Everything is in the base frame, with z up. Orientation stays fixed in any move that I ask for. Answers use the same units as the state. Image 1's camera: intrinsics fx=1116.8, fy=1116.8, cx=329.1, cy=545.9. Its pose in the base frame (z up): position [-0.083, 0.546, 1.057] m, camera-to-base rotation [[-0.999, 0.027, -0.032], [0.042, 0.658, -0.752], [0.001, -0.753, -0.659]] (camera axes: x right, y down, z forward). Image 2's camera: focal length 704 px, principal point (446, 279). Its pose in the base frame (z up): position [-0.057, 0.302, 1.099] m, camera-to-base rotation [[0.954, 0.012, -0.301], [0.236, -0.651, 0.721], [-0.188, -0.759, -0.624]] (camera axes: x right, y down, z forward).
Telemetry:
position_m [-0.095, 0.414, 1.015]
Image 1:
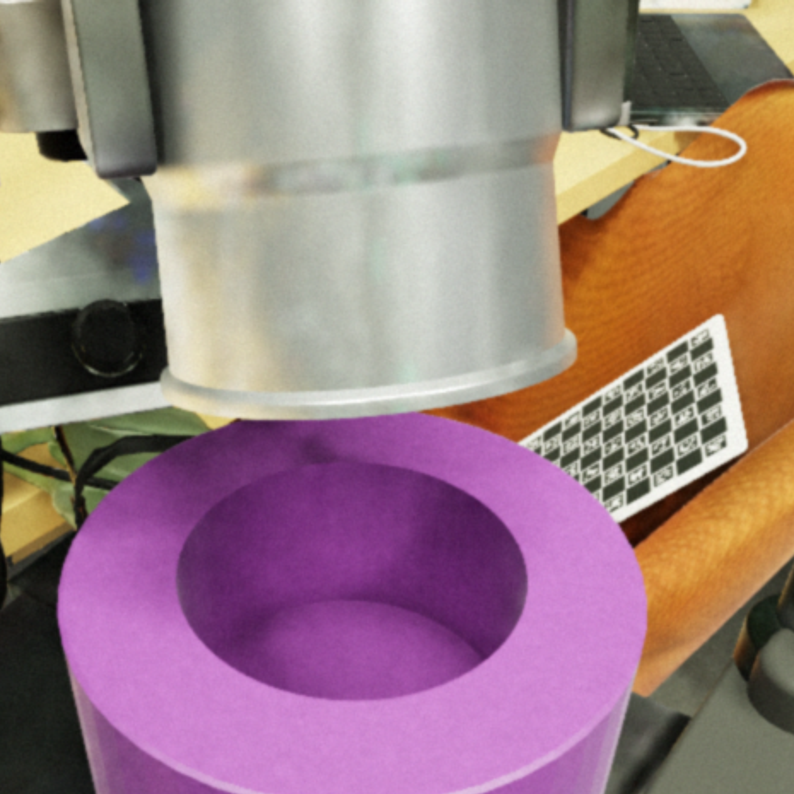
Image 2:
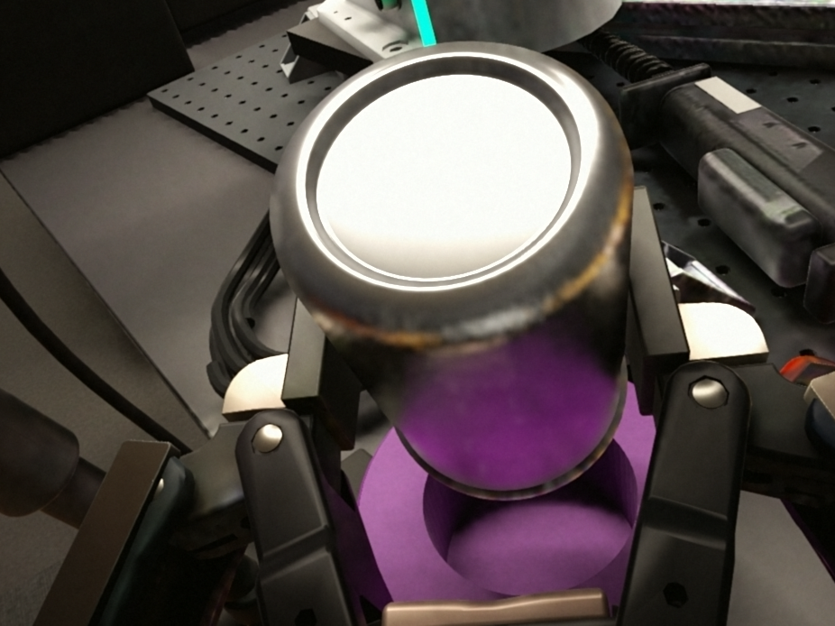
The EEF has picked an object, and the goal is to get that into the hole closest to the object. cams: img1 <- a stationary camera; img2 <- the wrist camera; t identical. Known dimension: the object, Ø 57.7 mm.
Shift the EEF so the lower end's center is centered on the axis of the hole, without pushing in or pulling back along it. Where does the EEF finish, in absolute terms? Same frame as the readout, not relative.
[-0.094, 0.410, 1.015]
